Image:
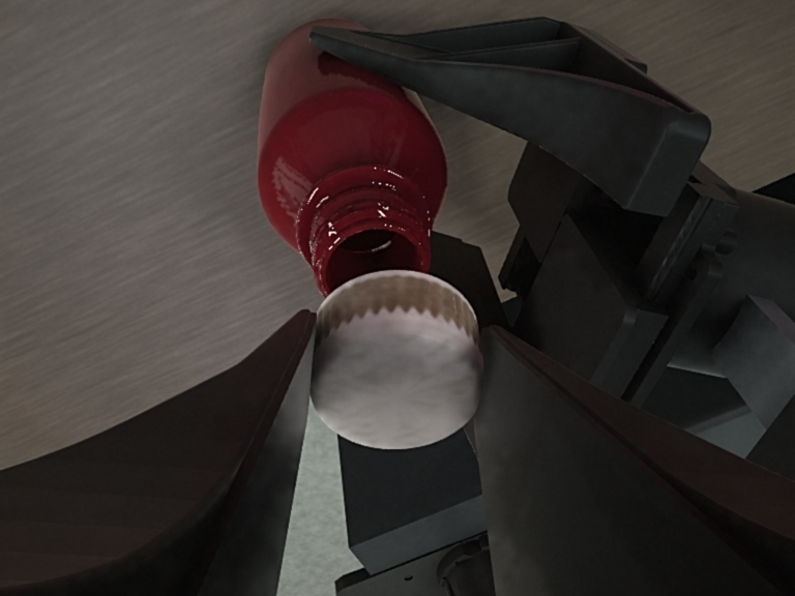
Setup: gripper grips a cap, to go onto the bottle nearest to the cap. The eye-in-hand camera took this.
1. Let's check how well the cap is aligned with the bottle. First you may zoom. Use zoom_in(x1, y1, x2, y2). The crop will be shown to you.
zoom_in(190, 90, 530, 430)
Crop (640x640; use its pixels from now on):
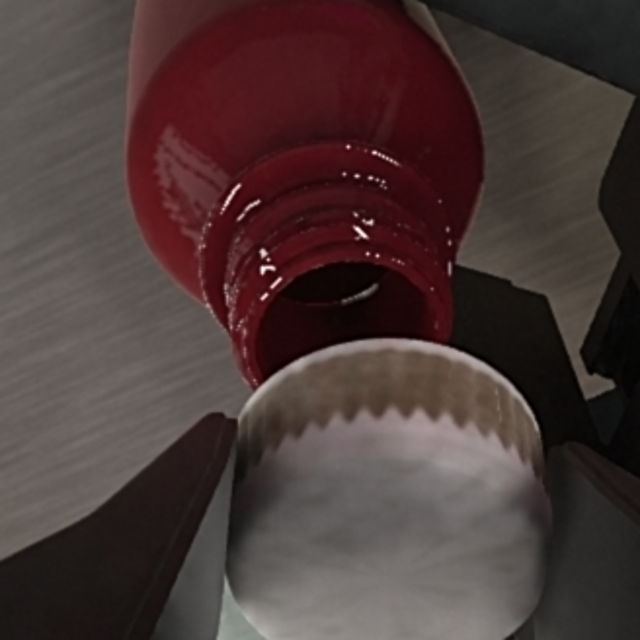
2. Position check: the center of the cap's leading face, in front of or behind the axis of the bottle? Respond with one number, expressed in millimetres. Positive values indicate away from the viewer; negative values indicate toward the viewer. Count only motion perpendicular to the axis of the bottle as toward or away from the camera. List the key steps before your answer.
Leading end at [385, 461], bottle at [347, 342]
Gap along the axis ≈ 29.0 mm
Pushed straight on, it lands at [349, 312]
Its miss has a component of 29.2 px toward the viewer
Scale that way ≈ 7.31 px/mm
Offset = 29.2 / 7.31 = 4.0 mm
So: -4.0
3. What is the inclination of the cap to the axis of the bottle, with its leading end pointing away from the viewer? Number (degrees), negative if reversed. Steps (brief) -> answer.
If it were straight, the cap would be seen about 38° from end-on
It's seen about 42° from end-on
Its tail end leans 42 - 38 = 4° away from the viewer, so its leading end points toward the viewer
So: -4
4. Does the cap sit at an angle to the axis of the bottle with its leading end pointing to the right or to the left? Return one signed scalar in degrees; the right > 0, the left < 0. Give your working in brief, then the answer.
Leading end at [385, 461]
10 mm back along its center line: [388, 535]
If it were straight, that would be at [400, 527]
The difference has a component of 13.8 px to the left
At about 11.03 px/mm, that's 13.8 / 11.03 = 1.3 mm
Its tail end leans asin(1.3 / 10) = 7° that way, so its leading end points to the right
So: 7
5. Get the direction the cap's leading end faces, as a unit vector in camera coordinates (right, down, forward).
[-0.03, -0.63, 0.78]
